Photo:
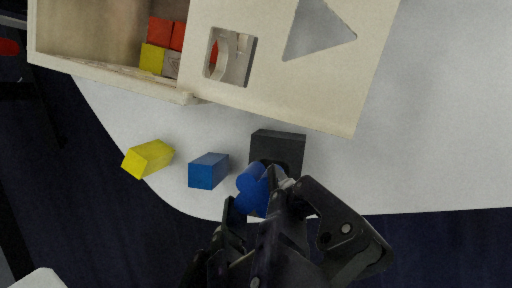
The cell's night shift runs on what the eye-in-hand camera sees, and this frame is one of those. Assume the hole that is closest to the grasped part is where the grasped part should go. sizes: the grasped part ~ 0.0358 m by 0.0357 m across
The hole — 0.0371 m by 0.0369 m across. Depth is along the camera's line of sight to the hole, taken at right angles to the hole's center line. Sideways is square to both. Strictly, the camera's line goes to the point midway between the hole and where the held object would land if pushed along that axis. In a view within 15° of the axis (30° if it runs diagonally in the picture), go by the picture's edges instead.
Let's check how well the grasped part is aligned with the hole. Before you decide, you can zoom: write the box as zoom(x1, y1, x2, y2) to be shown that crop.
zoom(220, 120, 320, 220)
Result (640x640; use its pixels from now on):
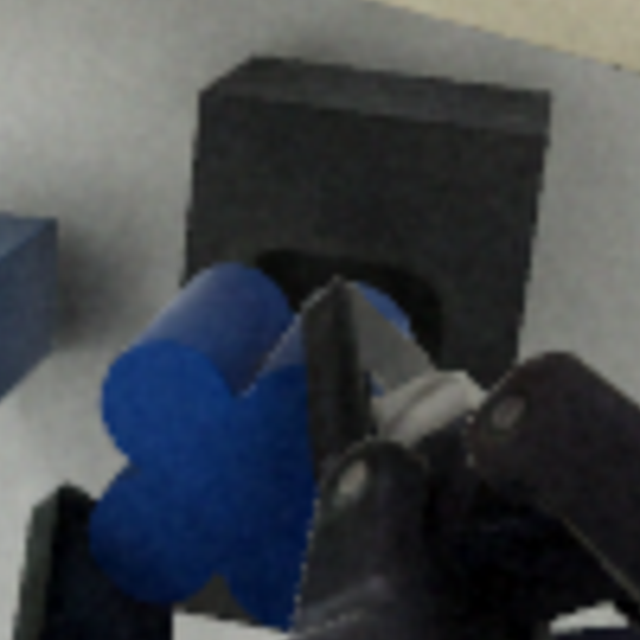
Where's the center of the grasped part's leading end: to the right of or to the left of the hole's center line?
left
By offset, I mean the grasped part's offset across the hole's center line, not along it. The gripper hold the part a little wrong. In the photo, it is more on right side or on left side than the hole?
Left side
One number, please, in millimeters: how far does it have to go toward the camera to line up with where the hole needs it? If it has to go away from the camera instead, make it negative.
-6.3 mm
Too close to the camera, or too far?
Too close.
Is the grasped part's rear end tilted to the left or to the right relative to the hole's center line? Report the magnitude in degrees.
1° left
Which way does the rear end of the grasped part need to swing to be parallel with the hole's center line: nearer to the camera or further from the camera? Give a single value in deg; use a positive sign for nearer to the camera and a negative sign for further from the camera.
0
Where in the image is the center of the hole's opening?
(328, 361)
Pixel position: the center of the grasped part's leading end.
(287, 388)
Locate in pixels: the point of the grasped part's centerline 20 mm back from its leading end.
(259, 435)
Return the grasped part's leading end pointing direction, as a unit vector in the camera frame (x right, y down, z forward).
[0.22, -0.18, 0.96]
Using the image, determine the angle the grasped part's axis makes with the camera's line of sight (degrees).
22
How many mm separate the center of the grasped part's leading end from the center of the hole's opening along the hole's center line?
Unclear from this far: about 27 to 56 mm. A closer look would settle it.
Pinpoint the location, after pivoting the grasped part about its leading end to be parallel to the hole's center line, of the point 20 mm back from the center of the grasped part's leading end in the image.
(261, 436)
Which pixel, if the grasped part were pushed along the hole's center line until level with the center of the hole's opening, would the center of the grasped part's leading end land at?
(324, 319)
